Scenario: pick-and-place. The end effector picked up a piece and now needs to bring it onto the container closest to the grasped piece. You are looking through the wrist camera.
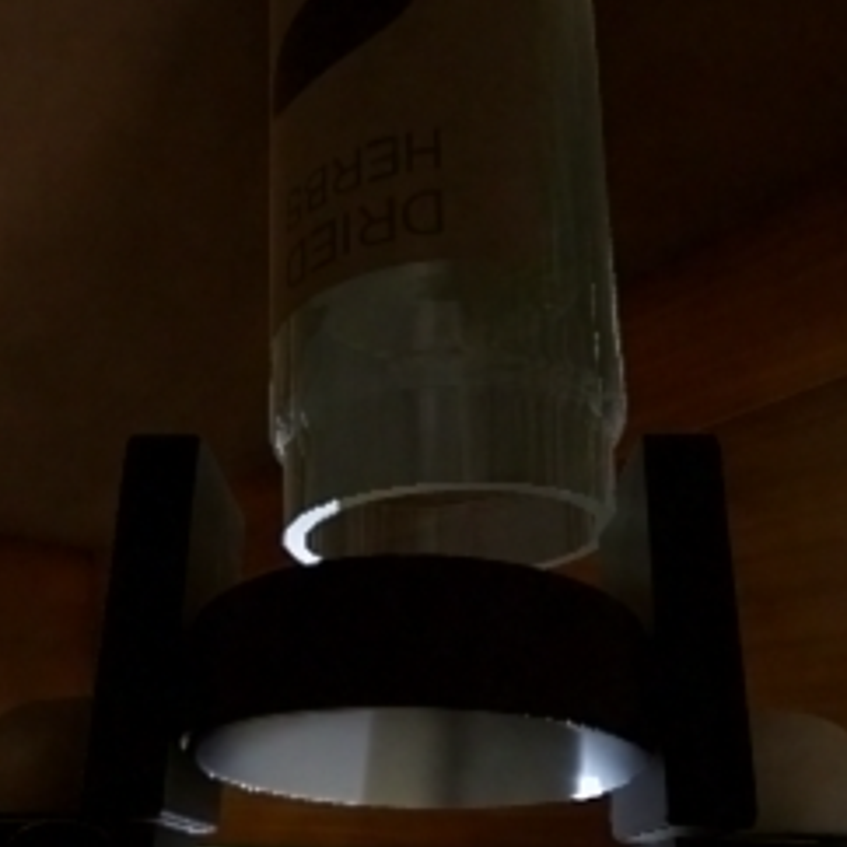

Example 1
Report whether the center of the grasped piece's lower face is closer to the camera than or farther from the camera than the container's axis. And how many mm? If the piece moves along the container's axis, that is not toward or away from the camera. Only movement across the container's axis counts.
12.3 mm closer

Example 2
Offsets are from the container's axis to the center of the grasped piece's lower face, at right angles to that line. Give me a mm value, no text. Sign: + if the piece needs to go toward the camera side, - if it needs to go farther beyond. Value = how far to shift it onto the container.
-12.3

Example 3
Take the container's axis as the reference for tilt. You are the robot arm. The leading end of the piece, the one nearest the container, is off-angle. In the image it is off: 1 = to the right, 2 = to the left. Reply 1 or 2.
1

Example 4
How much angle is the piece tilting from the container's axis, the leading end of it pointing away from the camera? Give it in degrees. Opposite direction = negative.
11

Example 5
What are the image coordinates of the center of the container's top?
(449, 542)

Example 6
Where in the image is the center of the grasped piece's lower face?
(416, 651)

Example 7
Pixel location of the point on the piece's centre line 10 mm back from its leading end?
(414, 748)

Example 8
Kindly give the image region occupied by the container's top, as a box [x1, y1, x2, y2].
[285, 483, 619, 582]

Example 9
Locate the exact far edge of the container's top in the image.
(448, 581)

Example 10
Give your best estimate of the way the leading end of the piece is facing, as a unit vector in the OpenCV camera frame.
[0.03, -0.93, 0.36]

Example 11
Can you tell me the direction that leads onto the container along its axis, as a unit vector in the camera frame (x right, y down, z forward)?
[-0.03, -0.98, 0.17]

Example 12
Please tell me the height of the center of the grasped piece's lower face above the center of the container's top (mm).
14.8

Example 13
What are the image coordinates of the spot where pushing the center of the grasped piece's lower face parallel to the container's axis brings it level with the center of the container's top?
(411, 510)
